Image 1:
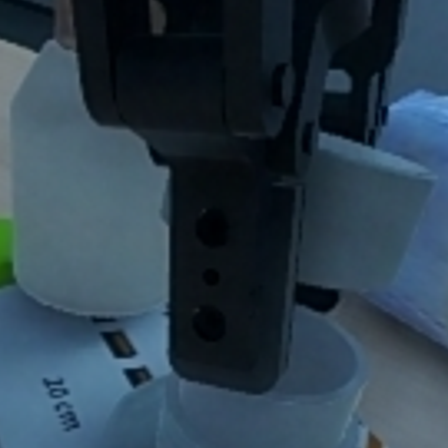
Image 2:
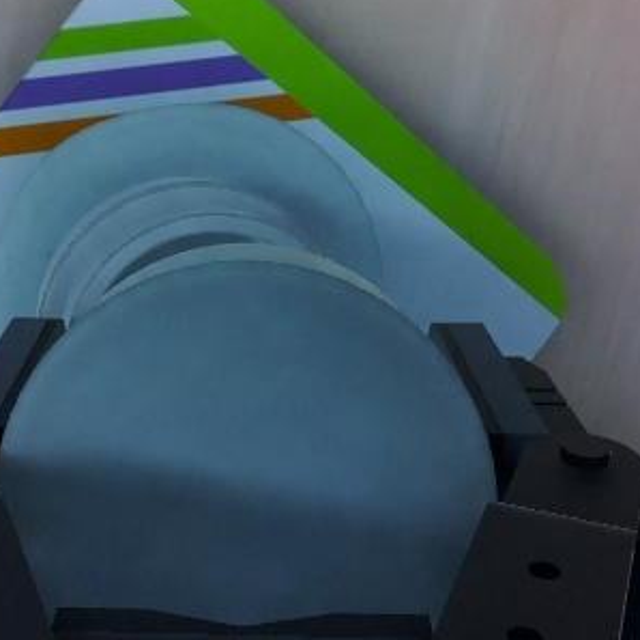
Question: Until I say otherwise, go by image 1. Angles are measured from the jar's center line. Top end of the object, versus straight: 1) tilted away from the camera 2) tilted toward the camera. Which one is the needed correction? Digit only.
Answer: 2
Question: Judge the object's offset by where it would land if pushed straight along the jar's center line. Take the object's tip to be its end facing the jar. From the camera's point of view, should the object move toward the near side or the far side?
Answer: Toward the near side.
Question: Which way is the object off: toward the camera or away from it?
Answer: Away from the camera, 1.4 mm.
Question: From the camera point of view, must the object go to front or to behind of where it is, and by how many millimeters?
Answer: To front, 1.4 mm
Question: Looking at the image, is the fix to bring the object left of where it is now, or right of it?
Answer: The fix is to bring it right.
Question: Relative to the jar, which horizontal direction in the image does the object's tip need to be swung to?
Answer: Right
